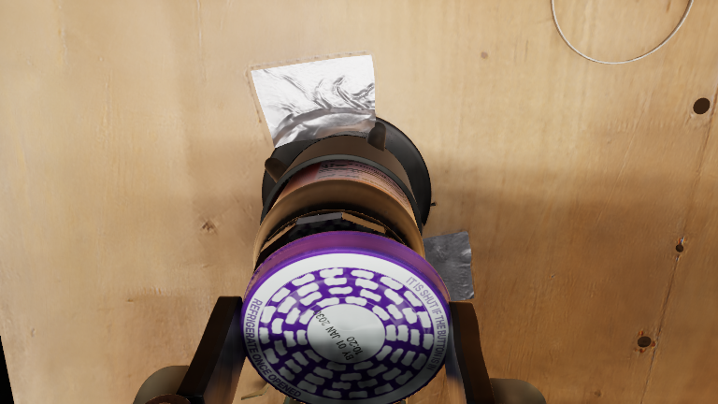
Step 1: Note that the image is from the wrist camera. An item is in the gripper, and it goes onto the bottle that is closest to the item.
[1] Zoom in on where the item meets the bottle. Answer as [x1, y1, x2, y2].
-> [200, 64, 540, 404]
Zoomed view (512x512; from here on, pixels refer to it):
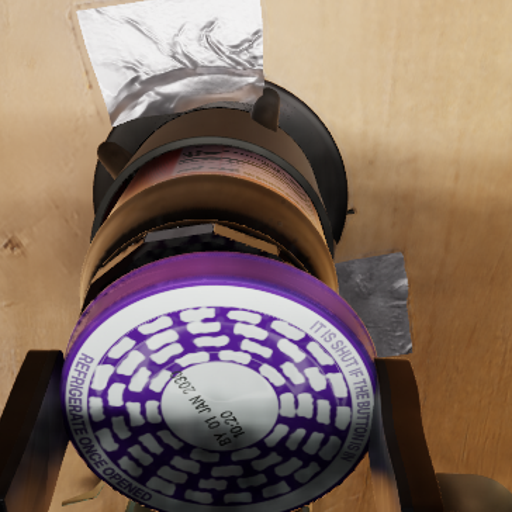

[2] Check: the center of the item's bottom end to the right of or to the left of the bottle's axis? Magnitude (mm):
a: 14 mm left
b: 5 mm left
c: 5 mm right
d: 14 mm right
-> c

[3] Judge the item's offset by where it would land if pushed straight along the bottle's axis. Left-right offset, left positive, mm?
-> -5 mm

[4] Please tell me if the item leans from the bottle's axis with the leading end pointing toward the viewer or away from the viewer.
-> Toward

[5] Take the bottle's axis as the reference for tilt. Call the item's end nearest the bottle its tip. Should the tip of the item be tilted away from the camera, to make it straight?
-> Yes
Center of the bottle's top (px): (200, 355)
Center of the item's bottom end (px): (221, 384)
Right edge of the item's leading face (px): (376, 397)
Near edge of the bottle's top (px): (210, 232)
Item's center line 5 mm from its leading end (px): (220, 400)
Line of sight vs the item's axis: 41°
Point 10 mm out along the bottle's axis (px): (197, 377)
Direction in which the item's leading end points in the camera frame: [0.02, -0.45, 0.89]
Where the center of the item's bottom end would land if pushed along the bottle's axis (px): (222, 356)
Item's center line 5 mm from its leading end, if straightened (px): (220, 397)
